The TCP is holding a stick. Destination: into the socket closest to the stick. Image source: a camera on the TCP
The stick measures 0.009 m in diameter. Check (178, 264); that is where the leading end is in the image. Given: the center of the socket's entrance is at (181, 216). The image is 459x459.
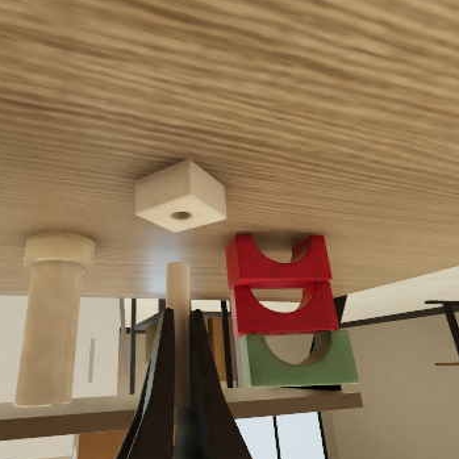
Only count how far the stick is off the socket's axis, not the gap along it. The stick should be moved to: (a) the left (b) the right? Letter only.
b

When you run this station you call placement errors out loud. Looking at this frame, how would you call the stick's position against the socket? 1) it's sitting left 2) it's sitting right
1

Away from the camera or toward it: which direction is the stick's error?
Toward the camera.

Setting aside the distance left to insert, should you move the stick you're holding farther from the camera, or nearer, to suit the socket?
Farther

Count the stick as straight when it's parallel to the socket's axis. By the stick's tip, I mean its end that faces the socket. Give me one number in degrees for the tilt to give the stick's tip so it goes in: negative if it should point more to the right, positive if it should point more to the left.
+2.0°

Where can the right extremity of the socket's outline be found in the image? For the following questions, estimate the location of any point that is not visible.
(192, 216)

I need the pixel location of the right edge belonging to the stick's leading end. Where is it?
(189, 264)

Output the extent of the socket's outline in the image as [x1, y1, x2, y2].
[170, 212, 192, 220]

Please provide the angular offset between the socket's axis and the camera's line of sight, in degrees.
67.1

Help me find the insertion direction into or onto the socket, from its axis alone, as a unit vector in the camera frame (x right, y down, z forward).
[-0.04, -0.92, 0.39]

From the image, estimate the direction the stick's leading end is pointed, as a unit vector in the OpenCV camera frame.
[0.00, -0.92, 0.39]

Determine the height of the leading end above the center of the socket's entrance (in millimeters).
22.7

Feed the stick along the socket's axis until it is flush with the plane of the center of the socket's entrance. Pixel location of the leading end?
(176, 211)

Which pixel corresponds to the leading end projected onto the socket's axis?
(182, 268)

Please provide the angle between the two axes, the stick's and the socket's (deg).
2.0
